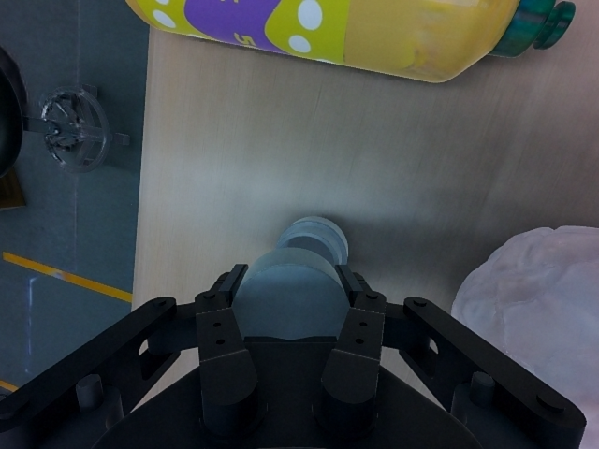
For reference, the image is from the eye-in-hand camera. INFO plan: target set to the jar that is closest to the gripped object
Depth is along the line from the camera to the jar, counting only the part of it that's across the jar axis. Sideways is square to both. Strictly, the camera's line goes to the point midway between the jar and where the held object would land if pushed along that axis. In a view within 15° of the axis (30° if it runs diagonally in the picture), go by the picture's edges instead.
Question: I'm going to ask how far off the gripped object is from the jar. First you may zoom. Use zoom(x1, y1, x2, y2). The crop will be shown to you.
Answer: zoom(220, 220, 400, 400)
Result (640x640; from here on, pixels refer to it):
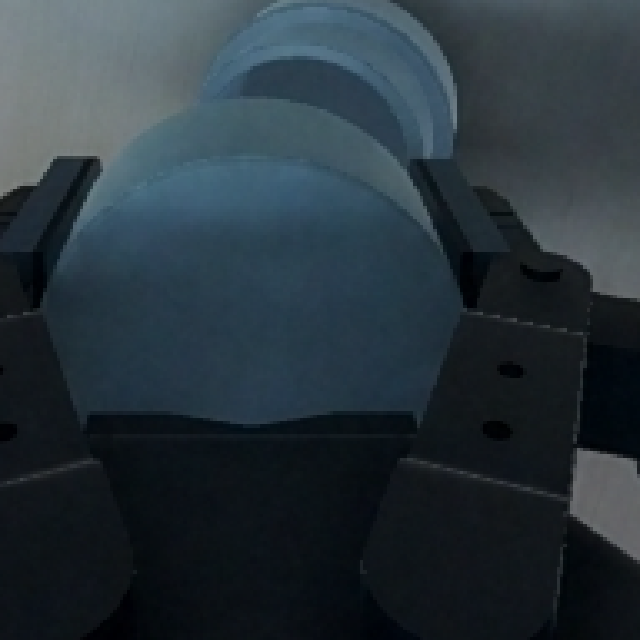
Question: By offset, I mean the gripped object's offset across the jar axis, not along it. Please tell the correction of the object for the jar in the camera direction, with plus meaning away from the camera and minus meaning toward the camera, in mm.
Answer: -5.2 mm
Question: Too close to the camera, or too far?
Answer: Too far.
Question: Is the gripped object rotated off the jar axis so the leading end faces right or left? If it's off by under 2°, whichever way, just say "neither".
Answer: left
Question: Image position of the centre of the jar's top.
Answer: (301, 161)
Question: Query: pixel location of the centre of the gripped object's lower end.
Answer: (254, 270)
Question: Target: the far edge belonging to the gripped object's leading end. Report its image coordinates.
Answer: (174, 414)
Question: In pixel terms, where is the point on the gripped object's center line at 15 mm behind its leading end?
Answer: (253, 325)
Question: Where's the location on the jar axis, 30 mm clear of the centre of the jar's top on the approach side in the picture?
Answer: (260, 228)
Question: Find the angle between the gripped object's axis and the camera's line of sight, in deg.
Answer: 28
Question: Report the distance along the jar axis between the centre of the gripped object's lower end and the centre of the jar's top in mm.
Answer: 32.3 mm
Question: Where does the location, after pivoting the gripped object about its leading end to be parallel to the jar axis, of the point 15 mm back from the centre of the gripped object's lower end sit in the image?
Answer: (225, 321)
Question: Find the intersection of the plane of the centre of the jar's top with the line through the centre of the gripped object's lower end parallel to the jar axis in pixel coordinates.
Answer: (299, 190)
